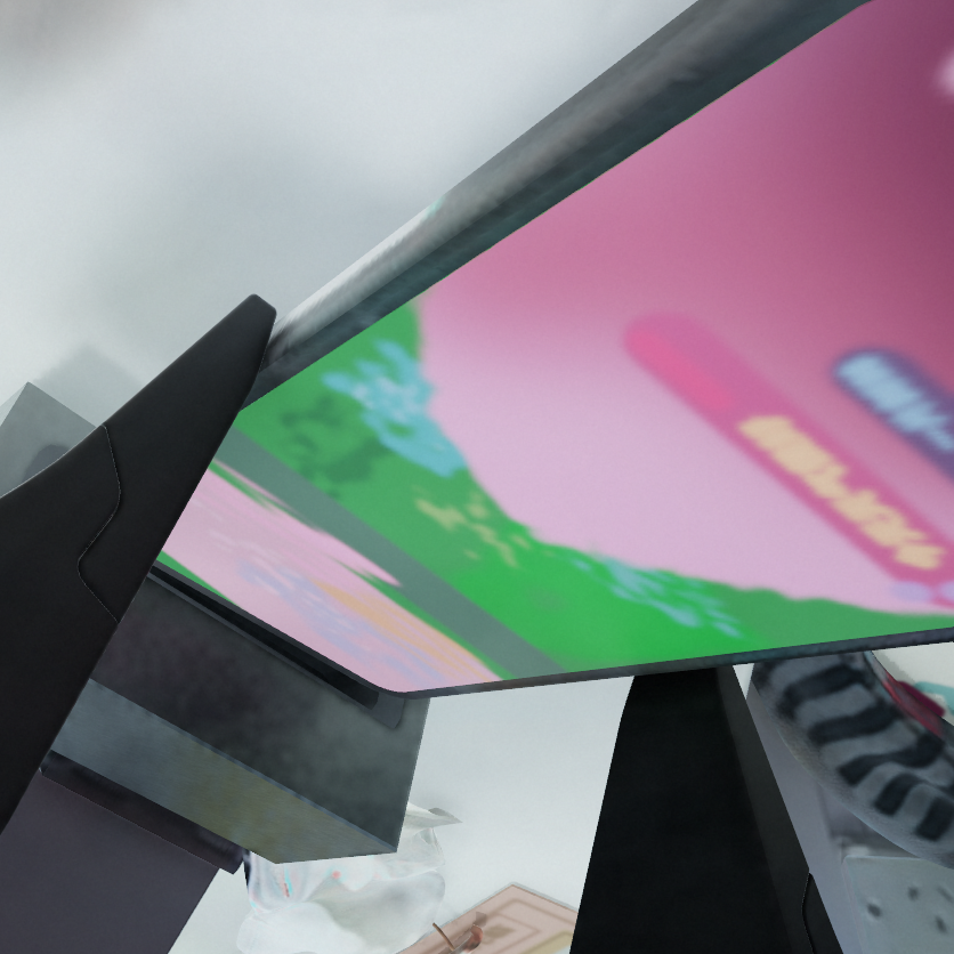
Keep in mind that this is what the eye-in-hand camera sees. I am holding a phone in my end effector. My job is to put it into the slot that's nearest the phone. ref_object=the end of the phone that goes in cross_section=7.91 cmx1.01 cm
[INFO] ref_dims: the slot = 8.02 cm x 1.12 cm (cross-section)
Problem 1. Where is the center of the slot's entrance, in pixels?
(235, 595)

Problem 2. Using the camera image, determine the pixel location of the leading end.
(245, 592)

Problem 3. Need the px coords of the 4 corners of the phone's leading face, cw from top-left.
(98, 478), (393, 652), (378, 695), (74, 522)

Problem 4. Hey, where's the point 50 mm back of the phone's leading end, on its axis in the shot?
(388, 545)

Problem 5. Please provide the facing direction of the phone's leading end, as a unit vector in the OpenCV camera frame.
[-0.54, 0.28, 0.79]

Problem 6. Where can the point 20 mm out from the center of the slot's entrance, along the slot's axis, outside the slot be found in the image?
(295, 569)

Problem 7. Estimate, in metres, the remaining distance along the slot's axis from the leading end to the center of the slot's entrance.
0.0040 m

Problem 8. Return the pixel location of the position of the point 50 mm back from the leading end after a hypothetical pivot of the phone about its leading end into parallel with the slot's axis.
(420, 519)

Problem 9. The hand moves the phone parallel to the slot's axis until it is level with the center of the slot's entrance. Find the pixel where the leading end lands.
(234, 597)

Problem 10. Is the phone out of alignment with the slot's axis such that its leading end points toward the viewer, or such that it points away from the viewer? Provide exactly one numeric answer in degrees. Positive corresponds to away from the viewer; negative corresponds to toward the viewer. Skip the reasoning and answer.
10

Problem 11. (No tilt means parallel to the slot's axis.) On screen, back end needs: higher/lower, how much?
Higher, 2°

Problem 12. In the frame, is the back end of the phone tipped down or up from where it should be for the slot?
down

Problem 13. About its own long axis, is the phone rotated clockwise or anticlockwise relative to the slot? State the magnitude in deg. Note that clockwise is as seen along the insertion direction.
0°

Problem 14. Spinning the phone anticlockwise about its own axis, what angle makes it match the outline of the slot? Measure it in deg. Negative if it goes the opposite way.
0

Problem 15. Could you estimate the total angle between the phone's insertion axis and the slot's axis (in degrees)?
10°
